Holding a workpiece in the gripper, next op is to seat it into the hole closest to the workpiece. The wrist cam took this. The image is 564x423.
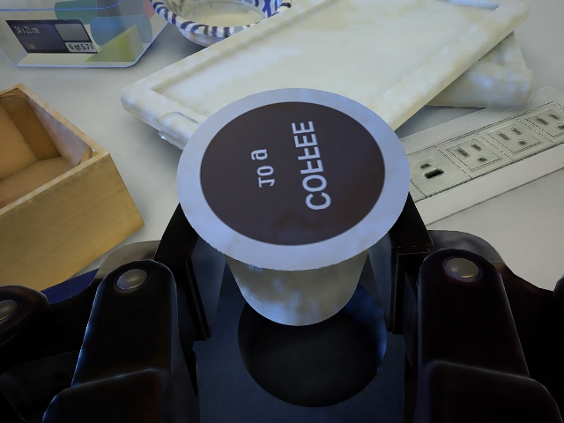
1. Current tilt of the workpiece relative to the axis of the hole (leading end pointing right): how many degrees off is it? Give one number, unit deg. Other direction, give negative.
-1

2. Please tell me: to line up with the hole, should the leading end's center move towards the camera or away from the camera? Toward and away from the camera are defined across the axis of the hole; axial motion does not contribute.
towards

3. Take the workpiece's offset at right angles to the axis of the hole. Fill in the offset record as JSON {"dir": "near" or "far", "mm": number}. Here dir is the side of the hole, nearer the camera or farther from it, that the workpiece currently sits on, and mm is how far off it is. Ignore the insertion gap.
{"dir": "far", "mm": 14.1}

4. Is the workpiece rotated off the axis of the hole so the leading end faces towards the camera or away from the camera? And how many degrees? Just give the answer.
away, 8°

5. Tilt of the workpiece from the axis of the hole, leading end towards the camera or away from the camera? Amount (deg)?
away, 8°
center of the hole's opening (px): (310, 328)
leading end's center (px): (297, 265)
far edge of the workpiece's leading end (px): (294, 214)
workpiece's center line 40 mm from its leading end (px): (292, 184)
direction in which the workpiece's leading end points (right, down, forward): [0.06, 0.56, 0.83]
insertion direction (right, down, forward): [0.08, 0.67, 0.73]
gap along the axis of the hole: 12.7 mm
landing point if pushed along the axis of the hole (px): (299, 288)
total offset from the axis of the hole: 14.4 mm
